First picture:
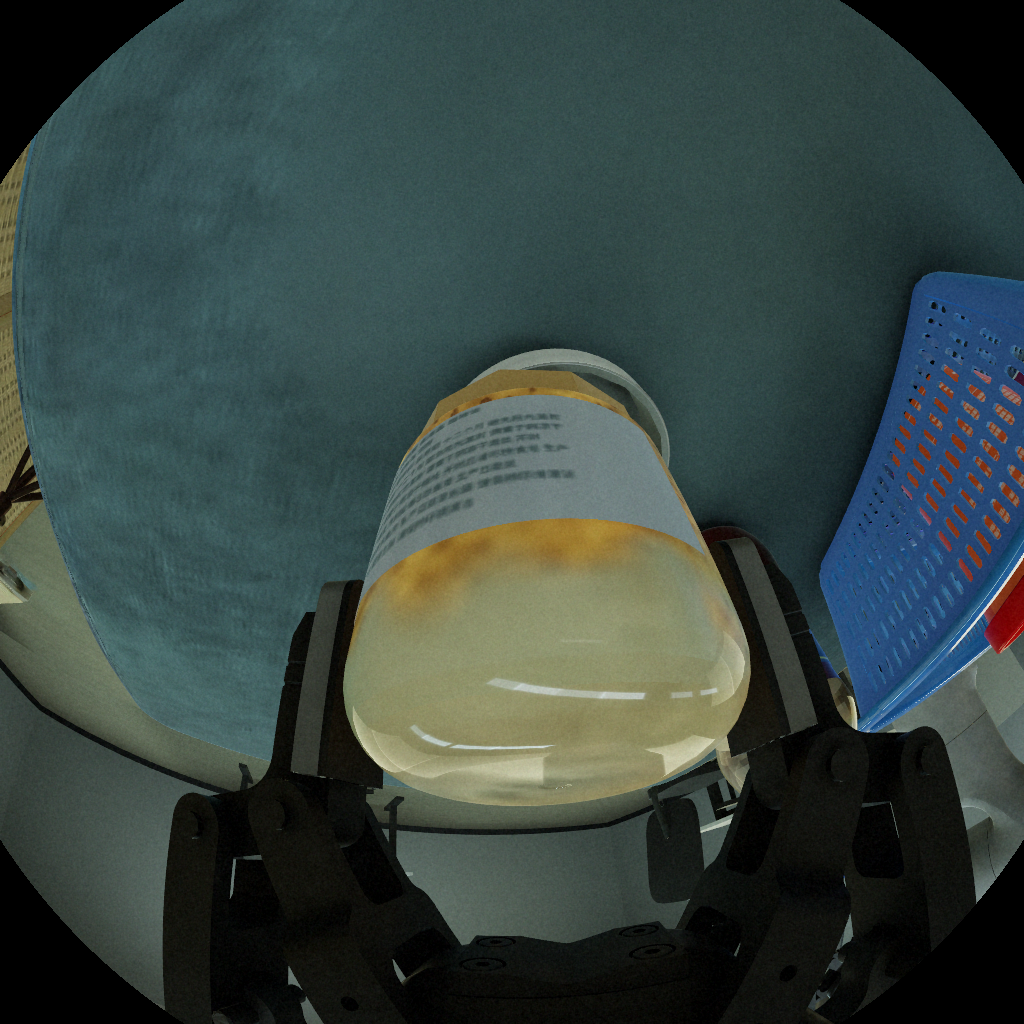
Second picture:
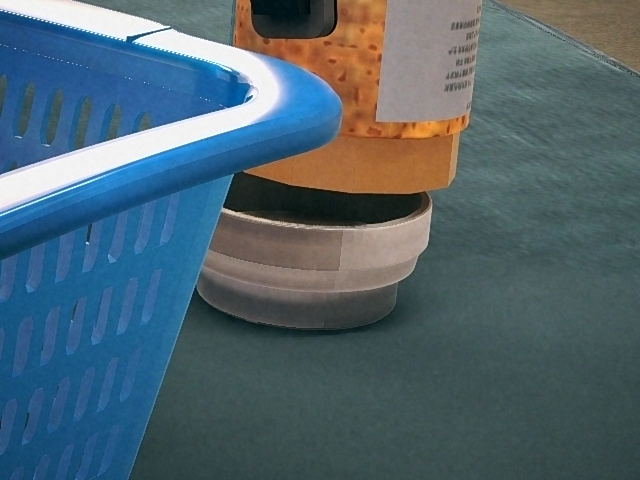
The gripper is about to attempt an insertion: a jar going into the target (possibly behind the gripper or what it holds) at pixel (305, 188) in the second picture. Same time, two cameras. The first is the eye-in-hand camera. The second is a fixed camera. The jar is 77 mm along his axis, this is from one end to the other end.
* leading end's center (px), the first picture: [528, 477]
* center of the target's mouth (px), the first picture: [557, 478]
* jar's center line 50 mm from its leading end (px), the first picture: [543, 640]
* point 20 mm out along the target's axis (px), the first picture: [571, 522]
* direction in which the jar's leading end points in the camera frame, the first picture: [-0.03, -0.66, 0.75]
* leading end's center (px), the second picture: [341, 167]
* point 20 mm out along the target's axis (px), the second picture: [311, 118]
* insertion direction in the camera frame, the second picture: [-0.09, 0.95, 0.31]
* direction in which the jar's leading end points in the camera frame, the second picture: [-0.09, 0.97, 0.23]
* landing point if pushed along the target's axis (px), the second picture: [339, 187]
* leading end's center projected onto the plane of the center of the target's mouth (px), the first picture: [525, 465]

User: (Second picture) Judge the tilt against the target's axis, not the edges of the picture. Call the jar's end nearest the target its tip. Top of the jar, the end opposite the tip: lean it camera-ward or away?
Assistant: Camera-ward

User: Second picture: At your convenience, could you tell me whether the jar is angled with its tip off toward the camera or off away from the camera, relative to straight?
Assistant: Toward

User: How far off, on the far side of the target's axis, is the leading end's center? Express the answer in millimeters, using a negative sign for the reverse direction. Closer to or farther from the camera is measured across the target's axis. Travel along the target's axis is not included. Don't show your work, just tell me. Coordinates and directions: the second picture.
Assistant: 4.7

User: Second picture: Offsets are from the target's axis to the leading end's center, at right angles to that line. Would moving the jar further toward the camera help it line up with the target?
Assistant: Yes

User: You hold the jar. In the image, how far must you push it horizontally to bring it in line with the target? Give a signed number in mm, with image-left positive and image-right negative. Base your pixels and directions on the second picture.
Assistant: +9.4 mm

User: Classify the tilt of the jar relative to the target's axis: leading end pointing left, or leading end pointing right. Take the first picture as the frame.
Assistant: right

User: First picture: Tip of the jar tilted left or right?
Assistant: Right

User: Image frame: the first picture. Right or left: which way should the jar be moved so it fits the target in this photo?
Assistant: right
